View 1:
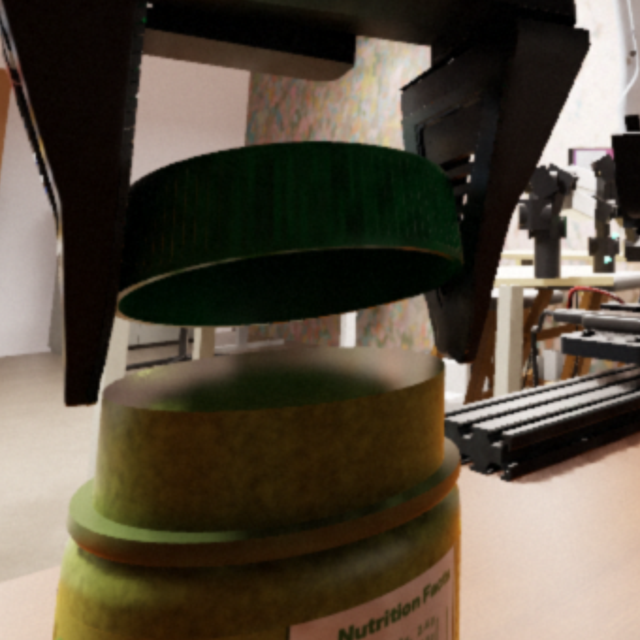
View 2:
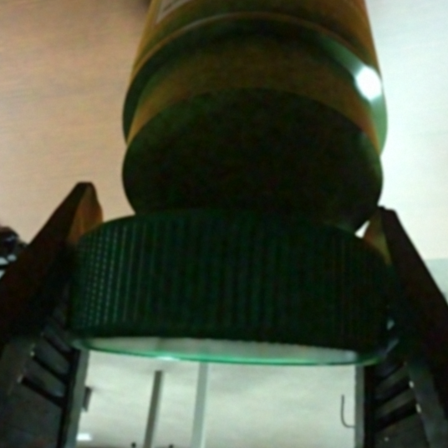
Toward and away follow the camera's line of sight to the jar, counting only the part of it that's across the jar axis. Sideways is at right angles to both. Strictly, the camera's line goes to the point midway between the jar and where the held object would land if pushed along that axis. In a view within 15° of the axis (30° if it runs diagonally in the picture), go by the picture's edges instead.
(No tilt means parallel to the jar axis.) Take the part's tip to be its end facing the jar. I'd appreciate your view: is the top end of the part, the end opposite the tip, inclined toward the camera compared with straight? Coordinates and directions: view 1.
No
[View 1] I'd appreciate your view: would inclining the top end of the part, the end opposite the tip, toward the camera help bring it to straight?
Yes
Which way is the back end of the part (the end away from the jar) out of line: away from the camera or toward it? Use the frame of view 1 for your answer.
Away from the camera
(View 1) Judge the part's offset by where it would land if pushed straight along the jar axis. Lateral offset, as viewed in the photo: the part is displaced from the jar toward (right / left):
Right
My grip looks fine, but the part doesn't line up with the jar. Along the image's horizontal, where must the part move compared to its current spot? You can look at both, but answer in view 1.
To the left of it.
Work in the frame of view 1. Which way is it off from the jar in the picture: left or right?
Right
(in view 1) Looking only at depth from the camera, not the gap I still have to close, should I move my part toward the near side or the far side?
Toward the near side.
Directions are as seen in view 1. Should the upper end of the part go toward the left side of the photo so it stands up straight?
No
